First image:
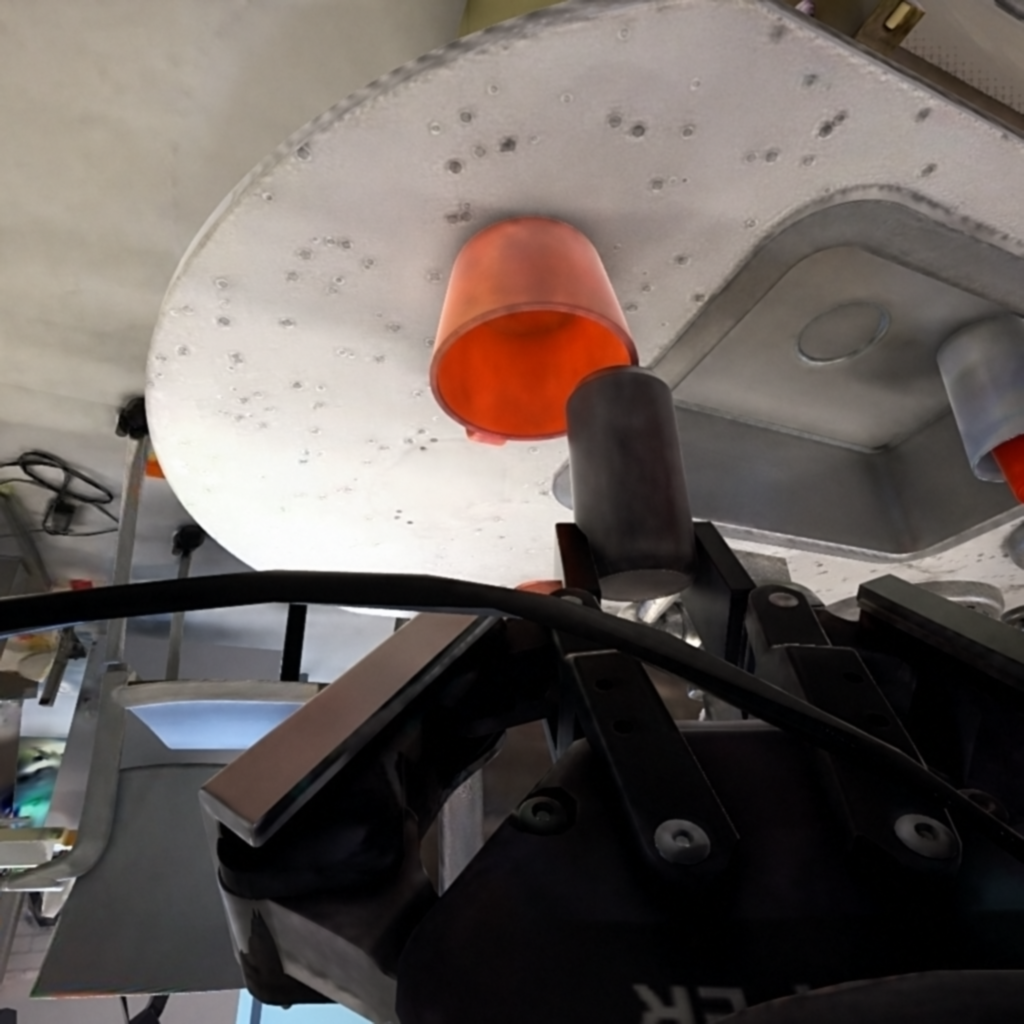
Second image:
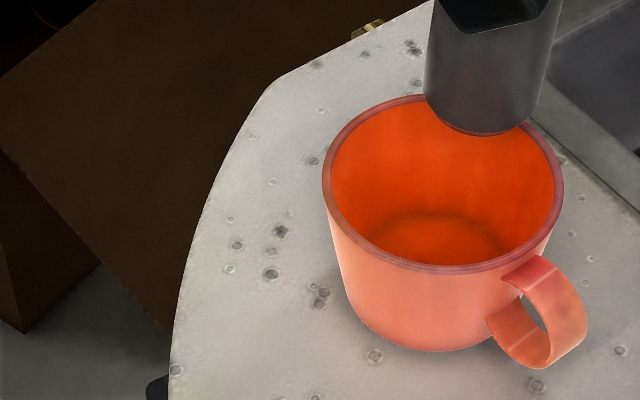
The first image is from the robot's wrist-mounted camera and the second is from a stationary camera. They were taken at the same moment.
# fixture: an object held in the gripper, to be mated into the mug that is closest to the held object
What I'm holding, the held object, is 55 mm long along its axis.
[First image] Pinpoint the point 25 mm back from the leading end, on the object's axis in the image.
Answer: [626, 474]

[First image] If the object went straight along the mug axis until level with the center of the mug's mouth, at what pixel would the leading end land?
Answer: [614, 374]

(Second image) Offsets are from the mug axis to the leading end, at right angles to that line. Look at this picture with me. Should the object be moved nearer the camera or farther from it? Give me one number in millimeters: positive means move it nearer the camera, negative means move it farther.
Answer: +20.9 mm

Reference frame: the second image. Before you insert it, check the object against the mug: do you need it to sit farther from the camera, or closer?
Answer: Closer

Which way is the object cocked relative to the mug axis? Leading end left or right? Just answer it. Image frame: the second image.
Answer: left

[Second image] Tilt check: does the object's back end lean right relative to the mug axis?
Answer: yes

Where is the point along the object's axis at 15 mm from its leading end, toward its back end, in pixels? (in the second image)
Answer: [486, 56]

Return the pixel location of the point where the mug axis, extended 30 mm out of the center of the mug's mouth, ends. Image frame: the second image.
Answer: [451, 86]

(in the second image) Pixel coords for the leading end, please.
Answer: [477, 100]

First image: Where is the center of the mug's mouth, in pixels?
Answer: [534, 382]

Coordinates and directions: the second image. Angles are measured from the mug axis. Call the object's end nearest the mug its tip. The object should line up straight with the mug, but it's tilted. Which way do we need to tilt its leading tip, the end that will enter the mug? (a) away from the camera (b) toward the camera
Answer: b

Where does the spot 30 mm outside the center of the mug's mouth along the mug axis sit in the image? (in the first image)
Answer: [540, 475]

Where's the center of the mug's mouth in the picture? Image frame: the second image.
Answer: [442, 177]

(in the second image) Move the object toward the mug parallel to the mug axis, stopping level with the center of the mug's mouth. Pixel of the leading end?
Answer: [475, 117]

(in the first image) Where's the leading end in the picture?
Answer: [616, 391]

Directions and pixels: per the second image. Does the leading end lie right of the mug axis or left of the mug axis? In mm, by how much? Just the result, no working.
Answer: 6.3 mm right
